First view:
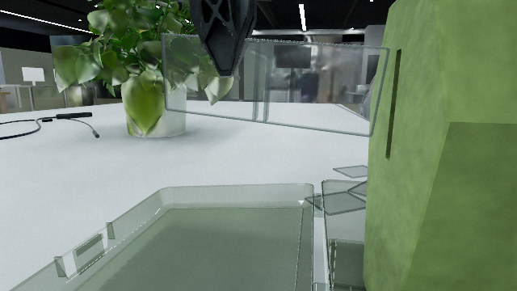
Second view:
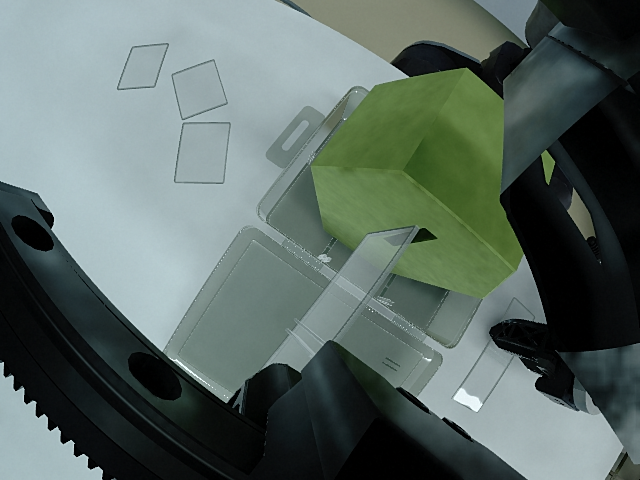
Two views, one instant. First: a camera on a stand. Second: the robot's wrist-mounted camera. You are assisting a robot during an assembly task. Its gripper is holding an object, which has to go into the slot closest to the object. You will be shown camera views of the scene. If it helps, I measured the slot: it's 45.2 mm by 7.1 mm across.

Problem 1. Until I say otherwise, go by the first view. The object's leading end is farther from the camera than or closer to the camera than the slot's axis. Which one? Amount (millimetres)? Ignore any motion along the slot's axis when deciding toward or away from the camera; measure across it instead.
9.0 mm farther
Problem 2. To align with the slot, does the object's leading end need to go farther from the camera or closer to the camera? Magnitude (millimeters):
9.0 mm closer
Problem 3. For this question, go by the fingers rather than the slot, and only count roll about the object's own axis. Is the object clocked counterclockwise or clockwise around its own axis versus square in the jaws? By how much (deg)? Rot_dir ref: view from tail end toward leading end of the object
8 degrees clockwise
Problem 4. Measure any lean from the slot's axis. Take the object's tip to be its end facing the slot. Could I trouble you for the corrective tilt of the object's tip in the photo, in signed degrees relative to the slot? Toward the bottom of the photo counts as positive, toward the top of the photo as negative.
-5°
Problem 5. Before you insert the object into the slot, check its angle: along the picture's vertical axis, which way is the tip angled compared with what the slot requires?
Down
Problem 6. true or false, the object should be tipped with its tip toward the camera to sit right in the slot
false
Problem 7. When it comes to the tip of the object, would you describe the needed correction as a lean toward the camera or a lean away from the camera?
Away
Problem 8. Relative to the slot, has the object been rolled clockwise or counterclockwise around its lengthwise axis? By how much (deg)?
8 degrees clockwise
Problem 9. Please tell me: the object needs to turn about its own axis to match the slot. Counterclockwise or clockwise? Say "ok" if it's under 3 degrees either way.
Counterclockwise
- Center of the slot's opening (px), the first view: (393, 106)
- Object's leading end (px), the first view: (380, 94)
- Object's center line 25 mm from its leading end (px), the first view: (323, 88)
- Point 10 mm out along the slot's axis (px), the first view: (367, 105)
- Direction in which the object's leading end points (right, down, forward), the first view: [0.96, 0.15, -0.23]
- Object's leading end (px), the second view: (390, 230)
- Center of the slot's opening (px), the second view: (406, 238)
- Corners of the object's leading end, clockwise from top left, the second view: (367, 232), (416, 224), (420, 228), (369, 235)
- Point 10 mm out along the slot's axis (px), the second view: (394, 257)
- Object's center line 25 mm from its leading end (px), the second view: (354, 279)
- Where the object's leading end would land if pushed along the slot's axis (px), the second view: (394, 224)
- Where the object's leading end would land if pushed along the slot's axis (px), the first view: (388, 94)
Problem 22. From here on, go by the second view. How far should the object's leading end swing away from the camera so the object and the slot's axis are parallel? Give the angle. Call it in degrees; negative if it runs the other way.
-6
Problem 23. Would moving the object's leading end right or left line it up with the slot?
Right
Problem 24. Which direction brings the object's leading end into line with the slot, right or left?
Right
